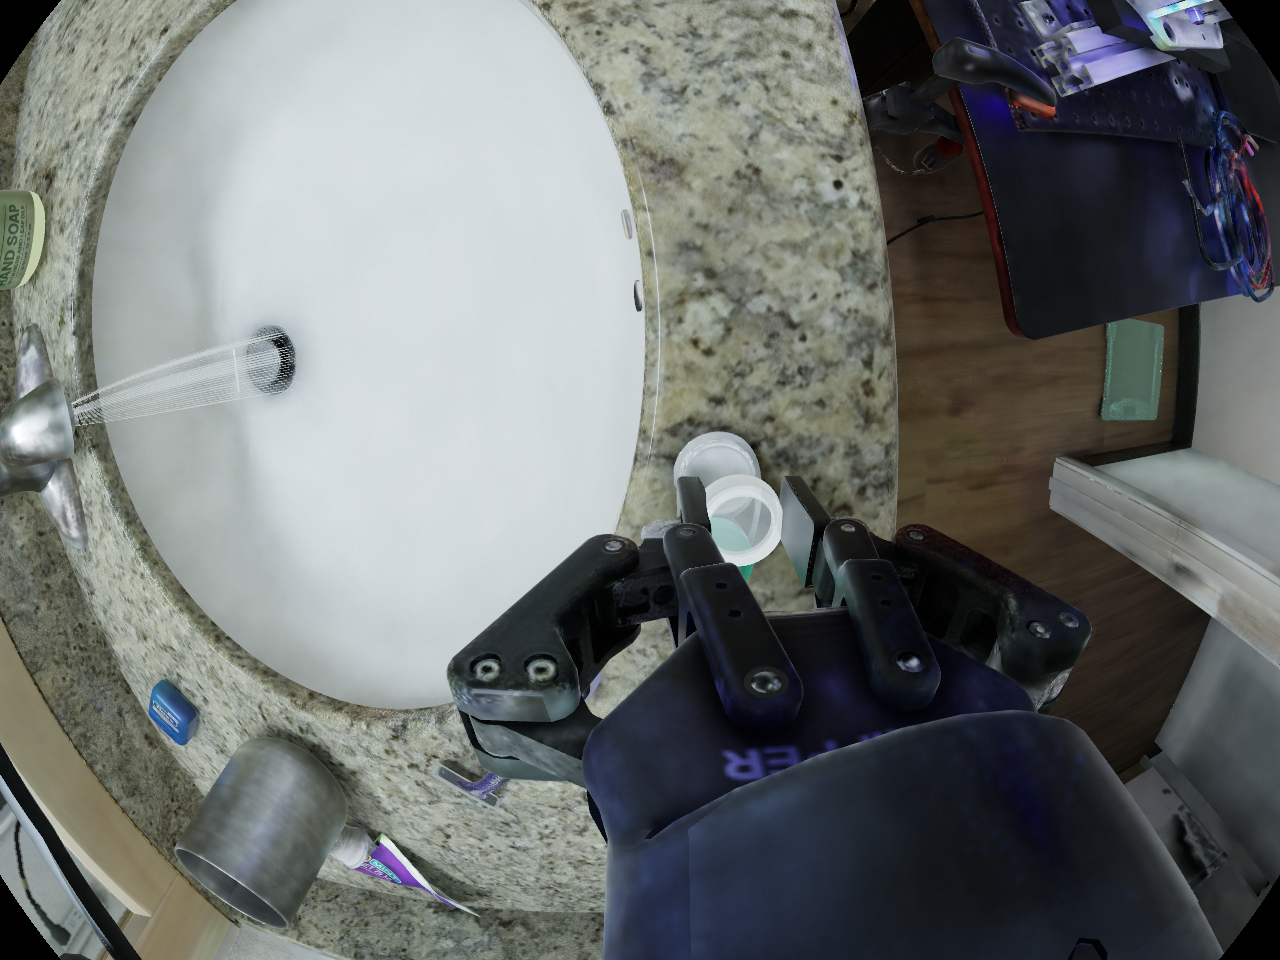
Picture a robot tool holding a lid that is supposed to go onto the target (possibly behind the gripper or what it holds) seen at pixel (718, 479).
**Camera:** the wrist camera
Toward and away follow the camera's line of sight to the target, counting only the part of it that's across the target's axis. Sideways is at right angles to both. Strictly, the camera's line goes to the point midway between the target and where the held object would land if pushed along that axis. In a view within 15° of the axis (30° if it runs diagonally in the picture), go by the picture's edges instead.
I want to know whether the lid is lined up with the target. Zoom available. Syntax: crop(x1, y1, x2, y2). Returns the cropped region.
crop(610, 370, 830, 590)
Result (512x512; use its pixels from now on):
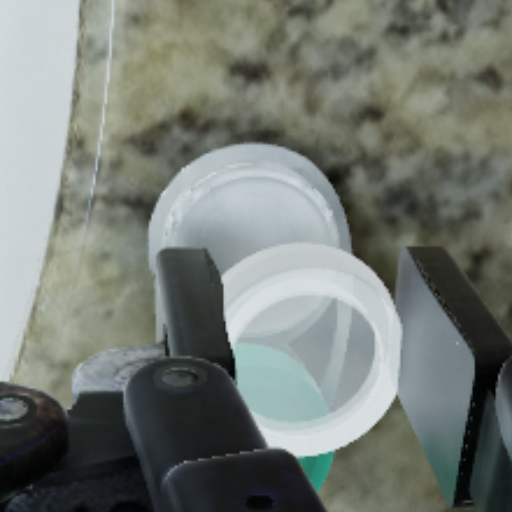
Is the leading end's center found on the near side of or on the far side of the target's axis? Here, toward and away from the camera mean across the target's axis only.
Far side
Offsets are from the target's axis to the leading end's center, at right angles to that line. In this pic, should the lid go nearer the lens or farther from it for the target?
Nearer
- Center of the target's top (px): [253, 255]
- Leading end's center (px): [295, 343]
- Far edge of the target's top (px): [287, 330]
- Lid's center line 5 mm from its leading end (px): [301, 356]
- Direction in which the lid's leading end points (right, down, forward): [0.00, -0.32, 0.95]
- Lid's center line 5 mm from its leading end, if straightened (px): [301, 355]
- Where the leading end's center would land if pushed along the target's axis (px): [288, 327]
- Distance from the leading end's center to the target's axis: 13.2 mm
